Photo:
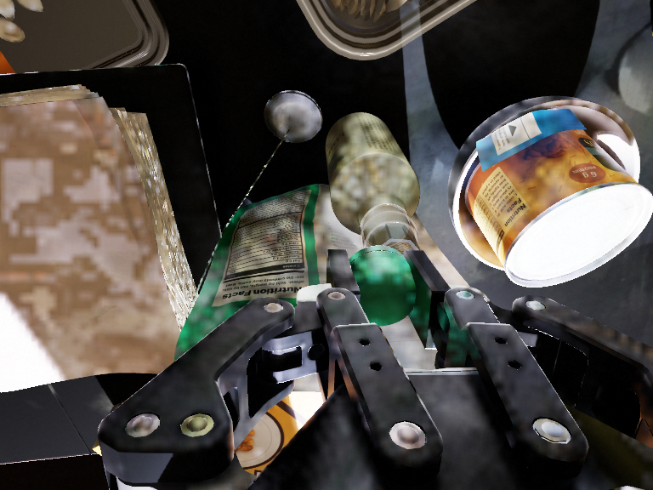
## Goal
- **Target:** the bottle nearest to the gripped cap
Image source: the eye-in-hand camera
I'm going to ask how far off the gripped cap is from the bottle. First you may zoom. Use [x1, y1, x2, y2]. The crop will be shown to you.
[290, 200, 440, 350]
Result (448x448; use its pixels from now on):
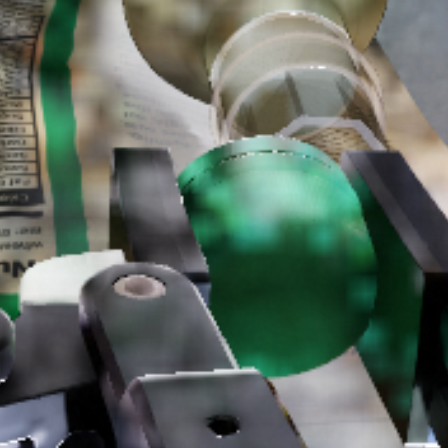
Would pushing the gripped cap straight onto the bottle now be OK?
No. Swing the gripped cap's rear end 4.9° nearer to the camera, pivoting on its leading end. Move the gripped cap 9.2 mm to the right and 3.6 mm further from the camera. Then slide it straight on.
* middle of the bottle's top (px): (319, 180)
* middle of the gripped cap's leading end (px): (256, 215)
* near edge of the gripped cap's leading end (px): (233, 139)
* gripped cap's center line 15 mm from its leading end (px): (275, 291)
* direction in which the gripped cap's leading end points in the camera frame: [-0.06, -0.56, 0.83]
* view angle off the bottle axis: 33.2°
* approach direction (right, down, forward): [-0.03, -0.49, 0.87]
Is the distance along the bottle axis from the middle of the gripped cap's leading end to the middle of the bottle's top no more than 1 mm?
no
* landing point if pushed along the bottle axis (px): (247, 177)
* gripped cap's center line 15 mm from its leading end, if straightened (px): (272, 284)
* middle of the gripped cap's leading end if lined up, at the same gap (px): (331, 218)
